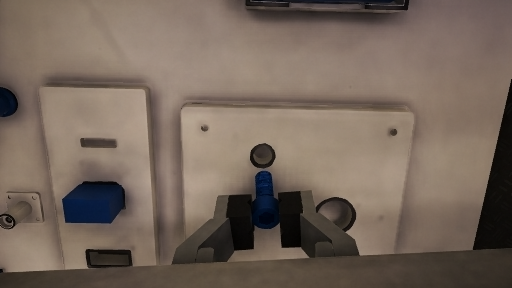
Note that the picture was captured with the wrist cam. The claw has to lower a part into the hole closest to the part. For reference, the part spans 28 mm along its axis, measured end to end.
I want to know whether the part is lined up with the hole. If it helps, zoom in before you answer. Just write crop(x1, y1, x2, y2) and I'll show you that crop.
crop(200, 130, 320, 250)
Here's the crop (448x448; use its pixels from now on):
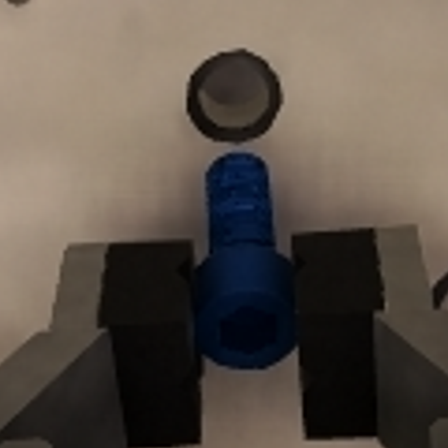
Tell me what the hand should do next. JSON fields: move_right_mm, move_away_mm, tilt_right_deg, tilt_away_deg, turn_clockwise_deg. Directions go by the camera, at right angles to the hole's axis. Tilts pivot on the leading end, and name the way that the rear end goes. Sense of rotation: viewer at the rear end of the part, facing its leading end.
{"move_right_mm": 0.3, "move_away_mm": -9.8, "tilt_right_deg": 0, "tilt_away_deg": -17, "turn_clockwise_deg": 0}
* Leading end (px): (237, 175)
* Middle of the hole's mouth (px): (234, 97)
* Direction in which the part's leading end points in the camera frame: [-0.02, -0.55, 0.83]
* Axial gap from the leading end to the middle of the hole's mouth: 2.8 mm
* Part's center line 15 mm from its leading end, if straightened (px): (240, 223)
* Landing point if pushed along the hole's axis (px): (237, 168)
